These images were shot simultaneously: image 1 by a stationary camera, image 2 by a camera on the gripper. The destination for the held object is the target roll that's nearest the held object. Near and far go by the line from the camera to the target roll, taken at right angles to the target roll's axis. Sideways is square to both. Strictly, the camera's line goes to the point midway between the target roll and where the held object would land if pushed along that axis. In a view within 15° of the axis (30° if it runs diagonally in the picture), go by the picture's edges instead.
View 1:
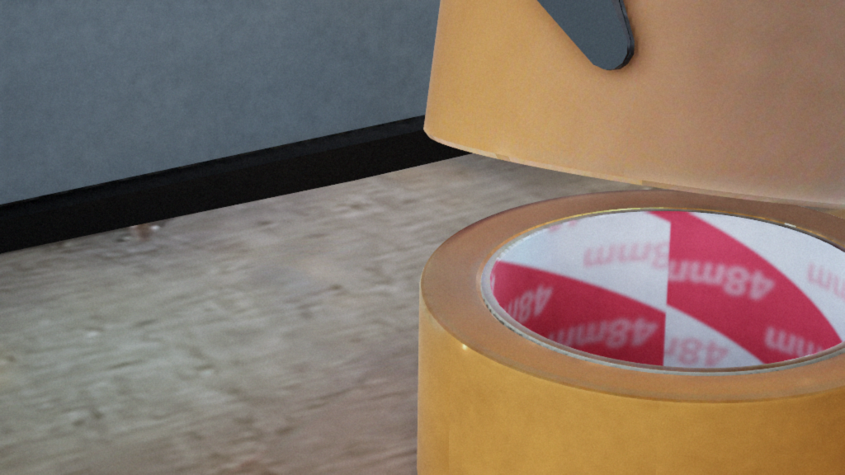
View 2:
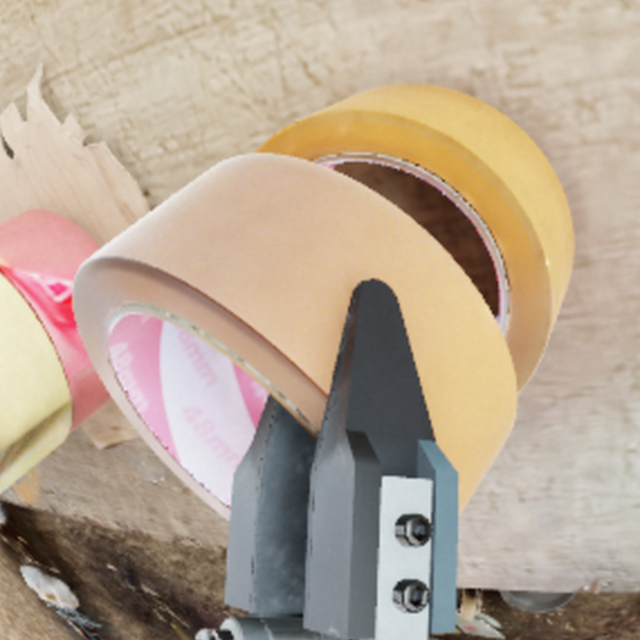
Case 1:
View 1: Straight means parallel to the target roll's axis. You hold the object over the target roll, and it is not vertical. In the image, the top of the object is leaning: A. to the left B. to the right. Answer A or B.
B
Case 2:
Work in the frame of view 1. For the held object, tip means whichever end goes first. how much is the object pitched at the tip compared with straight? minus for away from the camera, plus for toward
+17°
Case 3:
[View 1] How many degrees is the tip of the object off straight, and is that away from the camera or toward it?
17°, toward the camera
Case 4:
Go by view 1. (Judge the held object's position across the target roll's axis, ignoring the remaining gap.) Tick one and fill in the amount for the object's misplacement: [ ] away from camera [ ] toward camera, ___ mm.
Away from camera, 0.7 mm
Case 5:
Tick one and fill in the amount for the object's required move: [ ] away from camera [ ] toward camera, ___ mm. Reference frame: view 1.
Toward camera, 0.7 mm
